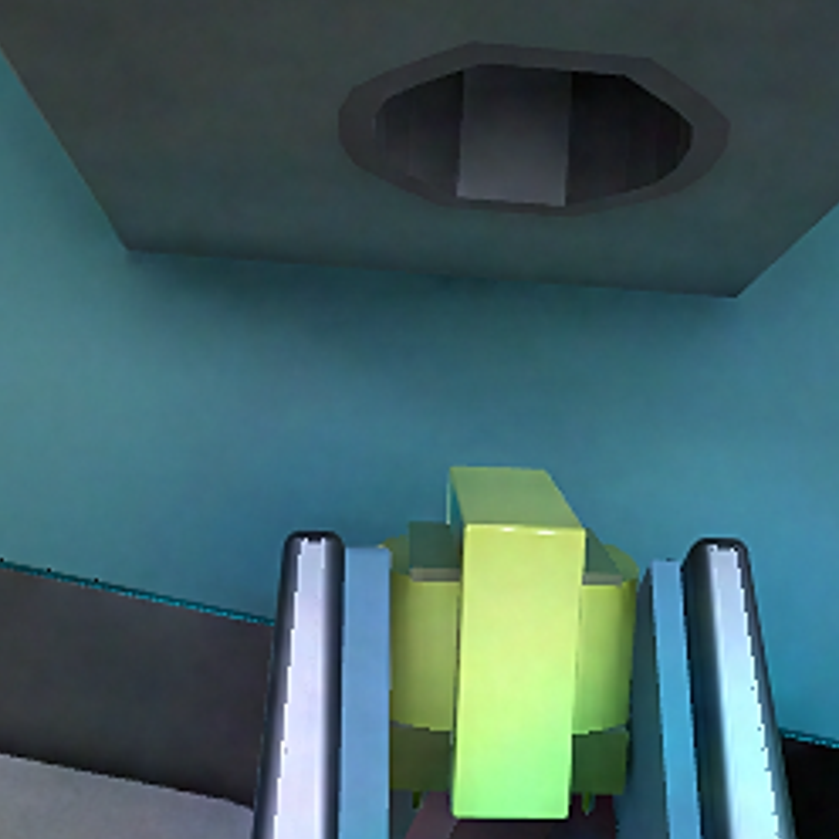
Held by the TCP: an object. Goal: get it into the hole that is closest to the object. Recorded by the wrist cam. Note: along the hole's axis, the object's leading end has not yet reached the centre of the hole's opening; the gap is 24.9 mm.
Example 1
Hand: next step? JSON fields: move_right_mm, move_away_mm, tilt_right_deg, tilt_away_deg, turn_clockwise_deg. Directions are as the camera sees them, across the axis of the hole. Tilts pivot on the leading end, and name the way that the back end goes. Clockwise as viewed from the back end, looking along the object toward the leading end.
{"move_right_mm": 0.0, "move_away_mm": -2.4, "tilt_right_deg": 0, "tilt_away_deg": -15, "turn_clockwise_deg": 0}
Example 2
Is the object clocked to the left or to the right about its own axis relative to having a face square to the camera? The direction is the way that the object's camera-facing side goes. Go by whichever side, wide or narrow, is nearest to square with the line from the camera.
right
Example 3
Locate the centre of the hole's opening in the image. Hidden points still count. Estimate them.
(530, 144)
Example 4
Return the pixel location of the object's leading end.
(510, 493)
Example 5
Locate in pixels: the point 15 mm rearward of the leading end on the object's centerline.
(500, 689)
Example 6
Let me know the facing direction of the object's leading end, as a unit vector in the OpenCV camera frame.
[0.05, -0.97, -0.24]
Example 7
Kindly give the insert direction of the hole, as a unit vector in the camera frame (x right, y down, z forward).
[0.06, -1.00, 0.02]
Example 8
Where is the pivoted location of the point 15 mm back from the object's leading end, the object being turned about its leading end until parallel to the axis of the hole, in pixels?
(498, 698)
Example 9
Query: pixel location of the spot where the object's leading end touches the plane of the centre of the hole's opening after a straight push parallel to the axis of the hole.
(529, 154)
